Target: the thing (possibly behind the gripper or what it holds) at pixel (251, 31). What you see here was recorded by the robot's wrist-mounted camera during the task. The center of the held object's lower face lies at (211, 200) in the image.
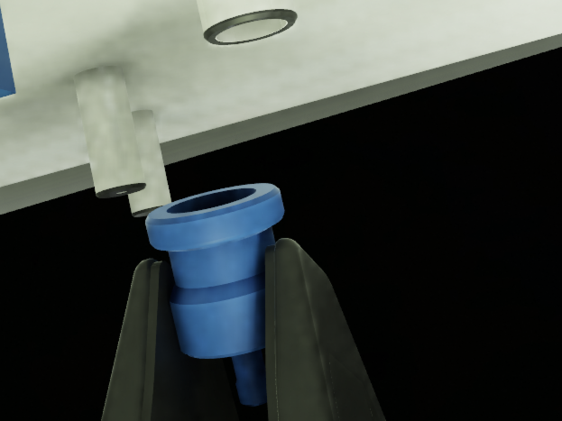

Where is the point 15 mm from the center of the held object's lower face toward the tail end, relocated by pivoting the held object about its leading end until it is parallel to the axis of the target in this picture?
(241, 342)

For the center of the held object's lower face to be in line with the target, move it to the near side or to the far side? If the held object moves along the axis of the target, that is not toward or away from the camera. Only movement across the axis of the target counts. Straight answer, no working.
Near side

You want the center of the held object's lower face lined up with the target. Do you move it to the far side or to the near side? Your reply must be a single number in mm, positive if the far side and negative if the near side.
-24

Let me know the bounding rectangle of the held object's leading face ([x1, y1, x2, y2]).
[143, 182, 278, 219]

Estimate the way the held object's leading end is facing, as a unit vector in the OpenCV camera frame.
[-0.22, -0.97, -0.06]

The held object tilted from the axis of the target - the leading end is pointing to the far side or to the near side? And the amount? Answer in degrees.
Near side, 15°

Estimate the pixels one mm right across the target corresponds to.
11.4

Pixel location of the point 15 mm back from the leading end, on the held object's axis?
(242, 336)

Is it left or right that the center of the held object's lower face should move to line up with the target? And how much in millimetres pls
Right, 7 mm

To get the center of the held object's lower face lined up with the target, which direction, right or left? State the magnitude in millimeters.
Right, 7 mm

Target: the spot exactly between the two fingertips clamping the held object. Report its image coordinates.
(241, 267)

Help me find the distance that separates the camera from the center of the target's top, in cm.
9.8 cm

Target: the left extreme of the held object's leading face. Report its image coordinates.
(143, 216)
